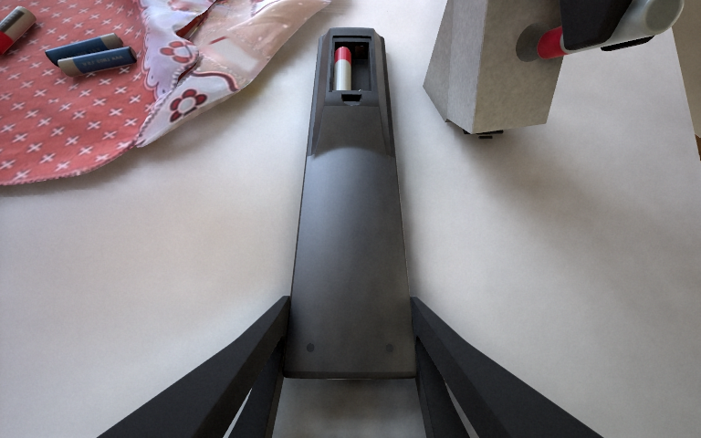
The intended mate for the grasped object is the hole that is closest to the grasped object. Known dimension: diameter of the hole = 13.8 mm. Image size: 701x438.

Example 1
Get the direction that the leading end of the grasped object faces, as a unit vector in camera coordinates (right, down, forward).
[0.01, -0.41, 0.91]

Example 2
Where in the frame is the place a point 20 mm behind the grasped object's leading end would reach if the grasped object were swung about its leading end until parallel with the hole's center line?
(584, 43)

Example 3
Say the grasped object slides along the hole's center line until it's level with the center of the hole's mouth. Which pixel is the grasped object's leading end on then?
(546, 45)

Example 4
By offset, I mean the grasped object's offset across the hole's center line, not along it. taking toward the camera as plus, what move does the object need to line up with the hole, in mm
+6.0 mm

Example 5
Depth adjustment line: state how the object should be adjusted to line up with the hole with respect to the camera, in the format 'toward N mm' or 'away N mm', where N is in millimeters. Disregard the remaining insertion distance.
toward 6.0 mm

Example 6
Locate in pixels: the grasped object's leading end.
(547, 45)

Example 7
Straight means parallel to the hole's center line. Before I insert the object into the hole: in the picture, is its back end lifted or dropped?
Lifted

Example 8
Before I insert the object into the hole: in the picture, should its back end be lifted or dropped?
Dropped

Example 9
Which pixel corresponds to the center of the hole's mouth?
(533, 42)

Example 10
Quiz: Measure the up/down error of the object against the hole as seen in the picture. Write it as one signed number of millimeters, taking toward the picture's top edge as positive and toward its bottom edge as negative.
-1.2 mm

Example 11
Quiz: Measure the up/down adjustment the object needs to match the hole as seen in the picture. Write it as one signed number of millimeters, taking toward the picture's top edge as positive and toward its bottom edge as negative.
+1.2 mm

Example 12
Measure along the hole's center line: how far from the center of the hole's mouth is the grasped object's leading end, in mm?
0.4 mm

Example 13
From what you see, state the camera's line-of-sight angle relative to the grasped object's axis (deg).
33

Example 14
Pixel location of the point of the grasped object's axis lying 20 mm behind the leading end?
(587, 33)
